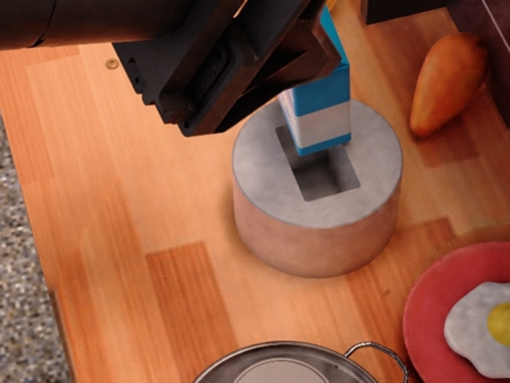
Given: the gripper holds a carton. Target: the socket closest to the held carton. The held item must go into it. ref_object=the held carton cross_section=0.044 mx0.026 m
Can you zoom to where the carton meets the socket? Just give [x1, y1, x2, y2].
[190, 10, 430, 250]
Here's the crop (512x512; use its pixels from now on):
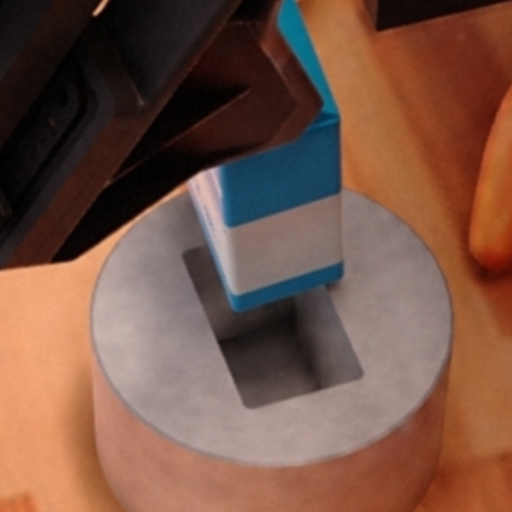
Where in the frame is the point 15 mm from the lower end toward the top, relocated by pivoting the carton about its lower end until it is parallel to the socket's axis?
[259, 169]
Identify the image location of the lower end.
[258, 213]
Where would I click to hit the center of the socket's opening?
[271, 313]
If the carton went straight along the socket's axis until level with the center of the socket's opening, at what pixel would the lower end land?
[258, 229]
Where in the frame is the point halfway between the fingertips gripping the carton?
[257, 23]
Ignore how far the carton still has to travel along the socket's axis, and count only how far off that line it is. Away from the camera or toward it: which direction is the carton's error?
Away from the camera.
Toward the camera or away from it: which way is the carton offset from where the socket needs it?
Away
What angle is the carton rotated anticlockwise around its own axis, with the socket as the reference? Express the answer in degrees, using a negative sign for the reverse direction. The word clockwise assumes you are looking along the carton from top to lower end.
-1
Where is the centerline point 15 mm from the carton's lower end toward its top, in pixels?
[256, 181]
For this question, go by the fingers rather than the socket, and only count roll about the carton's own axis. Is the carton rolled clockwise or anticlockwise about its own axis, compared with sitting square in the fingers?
Clockwise
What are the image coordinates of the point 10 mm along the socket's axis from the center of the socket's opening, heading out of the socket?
[272, 285]
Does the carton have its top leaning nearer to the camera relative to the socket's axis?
Yes
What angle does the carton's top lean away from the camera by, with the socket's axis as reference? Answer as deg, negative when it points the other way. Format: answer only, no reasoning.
-12
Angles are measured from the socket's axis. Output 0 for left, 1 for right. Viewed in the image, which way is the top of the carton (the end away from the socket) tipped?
0
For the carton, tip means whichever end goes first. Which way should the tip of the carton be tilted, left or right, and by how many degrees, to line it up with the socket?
Left, 2 degrees
